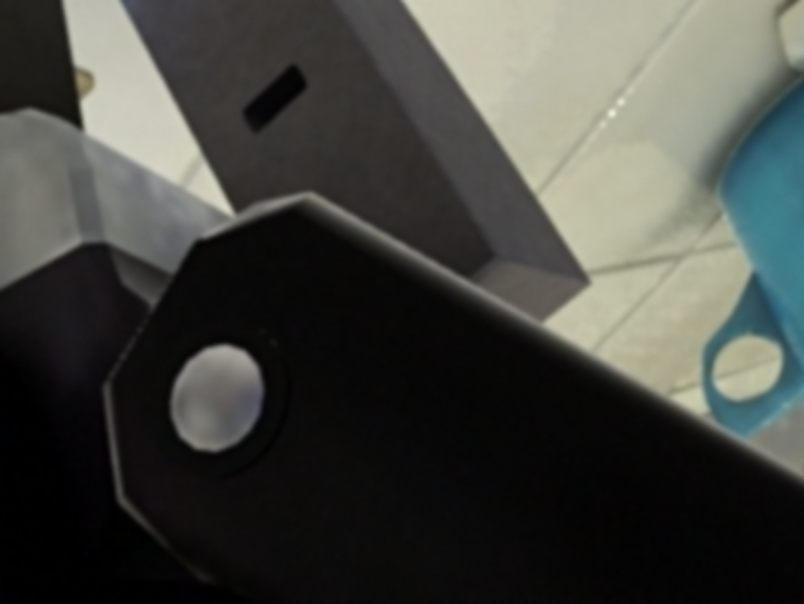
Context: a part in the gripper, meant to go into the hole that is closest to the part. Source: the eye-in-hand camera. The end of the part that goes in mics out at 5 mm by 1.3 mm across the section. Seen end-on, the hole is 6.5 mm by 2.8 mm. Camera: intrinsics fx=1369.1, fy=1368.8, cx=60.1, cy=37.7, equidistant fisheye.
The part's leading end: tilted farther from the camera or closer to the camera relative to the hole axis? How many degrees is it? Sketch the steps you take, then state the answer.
If it were straight, the part would be seen about 46° from end-on
It's seen about 40° from end-on
Its tail end leans 46 - 40 = 6° closer to the camera, so its leading end points farther from the camera
Answer: 6° farther
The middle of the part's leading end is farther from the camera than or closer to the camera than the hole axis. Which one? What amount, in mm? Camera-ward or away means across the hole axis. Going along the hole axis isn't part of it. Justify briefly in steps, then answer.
Leading end at [76, 96], hole at [274, 99]
Gap along the axis ≈ 12.5 mm
Pushed straight in, it lands at [174, 127]
Its miss has a component of 85.7 px farther from the camera
Scale that way ≈ 9.09 px/mm
Offset = 85.7 / 9.09 = 9.4 mm
Answer: 9.4 mm farther
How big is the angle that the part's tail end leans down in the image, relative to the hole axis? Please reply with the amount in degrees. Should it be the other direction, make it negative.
-3
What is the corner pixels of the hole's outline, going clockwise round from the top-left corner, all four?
[240, 111], [294, 61], [309, 85], [254, 136]
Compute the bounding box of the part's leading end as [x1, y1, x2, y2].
[52, 71, 100, 121]
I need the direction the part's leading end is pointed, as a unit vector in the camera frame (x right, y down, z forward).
[0.61, 0.28, 0.75]
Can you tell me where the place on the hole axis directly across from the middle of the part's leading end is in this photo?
[179, 64]
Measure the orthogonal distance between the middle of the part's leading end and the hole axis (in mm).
10.7
